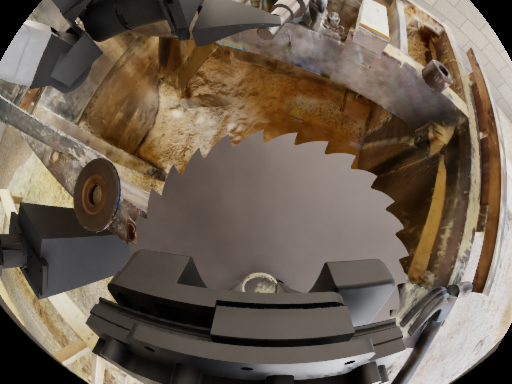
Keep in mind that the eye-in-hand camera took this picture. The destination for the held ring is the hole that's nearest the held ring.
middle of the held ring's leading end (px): [259, 287]
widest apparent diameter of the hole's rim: 34 px
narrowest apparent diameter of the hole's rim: 29 px
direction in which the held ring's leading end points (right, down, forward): [0.05, -0.20, 0.98]

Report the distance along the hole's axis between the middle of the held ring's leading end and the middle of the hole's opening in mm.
Unclear at this size: probably 10 to 30 mm. A closer look would help.
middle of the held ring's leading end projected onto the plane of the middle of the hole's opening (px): [259, 281]

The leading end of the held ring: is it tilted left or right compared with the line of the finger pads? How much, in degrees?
Can't tell exactly from this view: probably between 44 degrees left and 13 degrees right. I'd look again from closer, or from another side.

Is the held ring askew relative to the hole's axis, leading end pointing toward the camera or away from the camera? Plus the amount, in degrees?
toward, 19 degrees

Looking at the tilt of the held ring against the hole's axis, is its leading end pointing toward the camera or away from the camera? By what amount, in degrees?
toward, 19 degrees

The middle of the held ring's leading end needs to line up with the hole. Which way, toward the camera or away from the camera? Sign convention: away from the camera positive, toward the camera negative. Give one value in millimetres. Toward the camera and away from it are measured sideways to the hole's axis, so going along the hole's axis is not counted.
12.8

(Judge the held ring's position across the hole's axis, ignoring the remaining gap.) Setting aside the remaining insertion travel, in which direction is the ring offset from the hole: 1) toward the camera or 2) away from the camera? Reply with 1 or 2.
1

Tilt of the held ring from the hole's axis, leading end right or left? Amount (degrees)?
right, 3 degrees

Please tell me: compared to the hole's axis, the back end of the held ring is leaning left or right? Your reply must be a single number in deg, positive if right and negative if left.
-3
